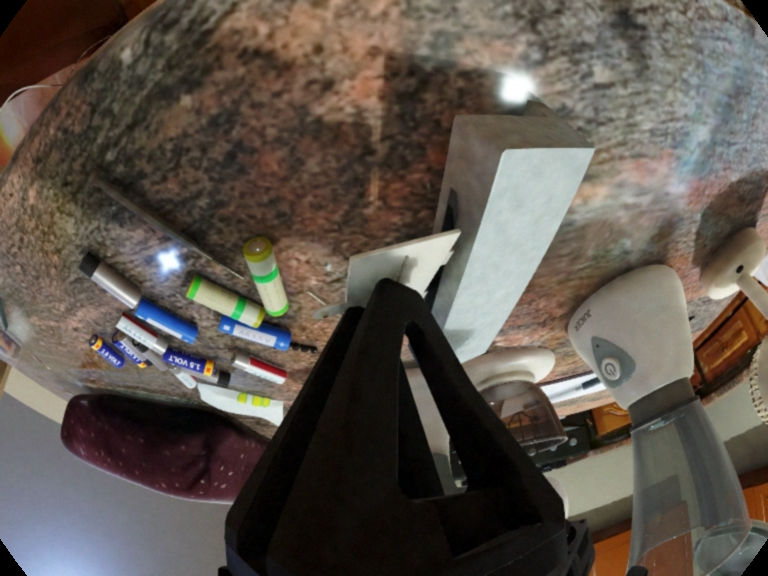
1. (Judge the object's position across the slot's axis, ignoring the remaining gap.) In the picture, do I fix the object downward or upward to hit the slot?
Fix it upward in the picture.
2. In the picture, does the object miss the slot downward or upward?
It misses downward in the picture.
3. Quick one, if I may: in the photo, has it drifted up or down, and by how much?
Down, 0.7 mm
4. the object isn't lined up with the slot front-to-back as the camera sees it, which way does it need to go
back, away from the camera
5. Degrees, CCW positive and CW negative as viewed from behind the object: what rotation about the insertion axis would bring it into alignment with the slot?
14°
